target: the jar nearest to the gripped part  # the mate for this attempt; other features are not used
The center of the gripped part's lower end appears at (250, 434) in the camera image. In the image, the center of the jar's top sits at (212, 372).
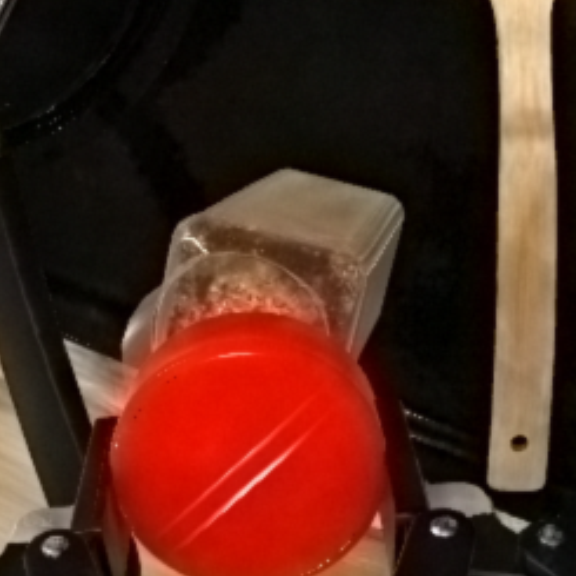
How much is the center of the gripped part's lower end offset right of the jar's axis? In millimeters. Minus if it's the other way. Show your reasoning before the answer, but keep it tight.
Leading end at (250, 434), jar at (212, 372)
Gap along the axis ≈ 25.2 mm
Pushed straight on, it lands at (280, 392)
Its miss has a component of 69.0 px right
Scale that way ≈ 3.84 px/mm
Offset = 69.0 / 3.84 = 18.0 mm
Answer: 18.0

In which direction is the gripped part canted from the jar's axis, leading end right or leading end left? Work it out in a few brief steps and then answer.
Leading end at (250, 434)
20 mm back along its center line: (248, 473)
If it were straight, that would be at (221, 476)
The difference has a component of 25.9 px right
At about 4.82 px/mm, that's 25.9 / 4.82 = 5.4 mm
Its tail end leans asin(5.4 / 20) = 16° that way, so its leading end points left
Answer: Left

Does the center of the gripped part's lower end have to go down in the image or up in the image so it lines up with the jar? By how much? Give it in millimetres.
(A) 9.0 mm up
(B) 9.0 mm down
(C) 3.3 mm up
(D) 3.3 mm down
C
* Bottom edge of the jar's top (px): (213, 461)
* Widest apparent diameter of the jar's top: 200 px
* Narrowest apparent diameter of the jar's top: 174 px
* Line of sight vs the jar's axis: 29 degrees
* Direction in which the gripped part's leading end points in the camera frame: [0.03, -0.22, 0.97]
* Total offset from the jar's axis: 18.2 mm
